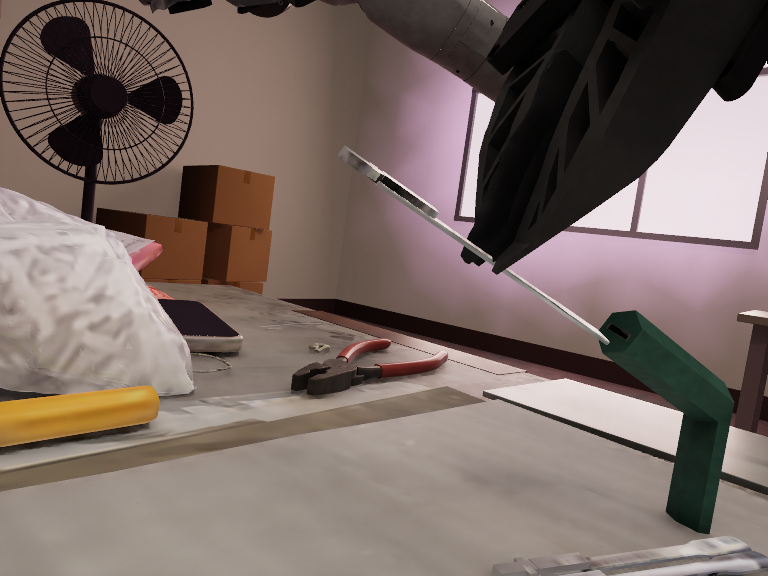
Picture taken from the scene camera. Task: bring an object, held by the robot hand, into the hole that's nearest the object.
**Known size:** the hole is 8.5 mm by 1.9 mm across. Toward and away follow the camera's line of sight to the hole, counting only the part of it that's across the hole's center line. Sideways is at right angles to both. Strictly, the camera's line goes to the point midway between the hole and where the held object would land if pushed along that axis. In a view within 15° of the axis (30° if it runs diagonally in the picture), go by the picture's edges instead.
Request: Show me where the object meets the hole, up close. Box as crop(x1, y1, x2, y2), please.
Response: crop(530, 290, 650, 410)
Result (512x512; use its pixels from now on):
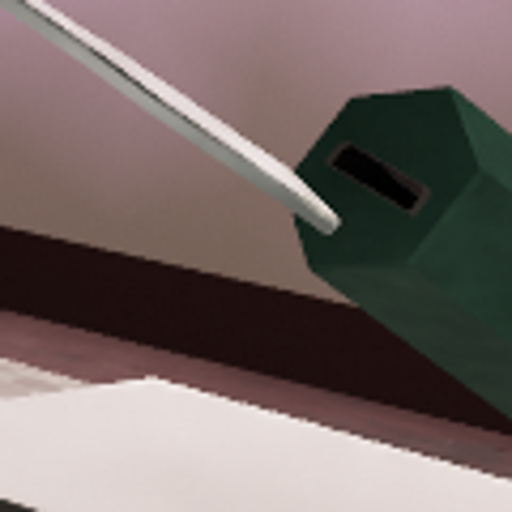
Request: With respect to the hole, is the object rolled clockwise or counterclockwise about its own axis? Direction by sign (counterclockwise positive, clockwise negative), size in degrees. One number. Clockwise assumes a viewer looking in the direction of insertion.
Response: -10
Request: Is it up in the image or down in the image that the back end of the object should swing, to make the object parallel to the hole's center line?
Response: up
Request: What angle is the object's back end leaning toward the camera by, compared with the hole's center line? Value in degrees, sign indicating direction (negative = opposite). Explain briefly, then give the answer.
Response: If it were straight, the object would be seen about 46° from end-on
It's seen about 49° from end-on
Its back end leans 49 - 46 = 3° away from the camera, so its leading end points toward the camera
Answer: -3
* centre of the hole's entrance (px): [377, 176]
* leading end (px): [318, 209]
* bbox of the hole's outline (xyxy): [331, 147, 422, 211]
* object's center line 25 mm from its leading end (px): [66, 34]
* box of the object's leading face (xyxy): [289, 178, 349, 244]
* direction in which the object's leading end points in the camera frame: [0.80, 0.49, 0.34]
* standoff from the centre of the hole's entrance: 3.1 mm
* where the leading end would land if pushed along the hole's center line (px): [346, 229]
